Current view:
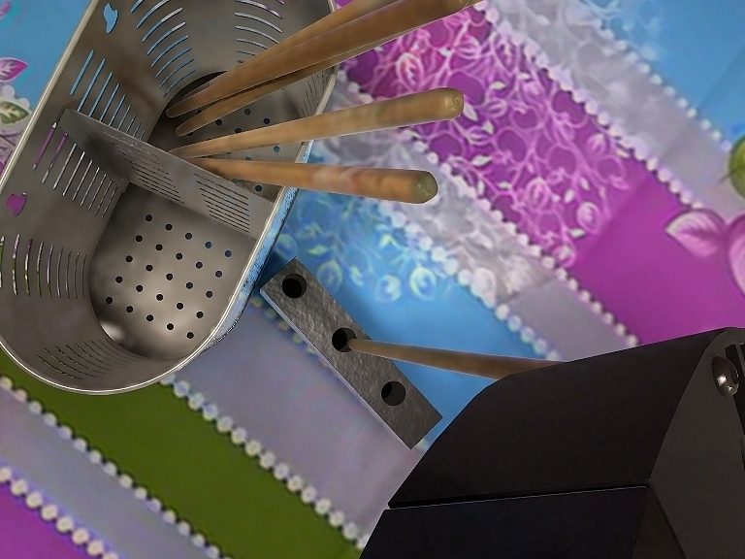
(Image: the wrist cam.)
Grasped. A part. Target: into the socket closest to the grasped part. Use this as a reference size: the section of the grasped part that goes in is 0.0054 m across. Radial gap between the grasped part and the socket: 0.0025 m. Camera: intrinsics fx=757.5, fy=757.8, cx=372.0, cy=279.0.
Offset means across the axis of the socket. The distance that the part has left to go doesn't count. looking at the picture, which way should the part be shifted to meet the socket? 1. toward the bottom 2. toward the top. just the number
2
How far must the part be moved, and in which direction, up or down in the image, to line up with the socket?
1.6 mm up
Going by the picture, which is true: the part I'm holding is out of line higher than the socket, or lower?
lower
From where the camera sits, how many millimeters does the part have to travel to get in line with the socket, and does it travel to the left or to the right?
2.8 mm, to the left
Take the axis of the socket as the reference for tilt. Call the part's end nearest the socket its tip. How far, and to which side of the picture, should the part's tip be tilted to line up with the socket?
9° to the right
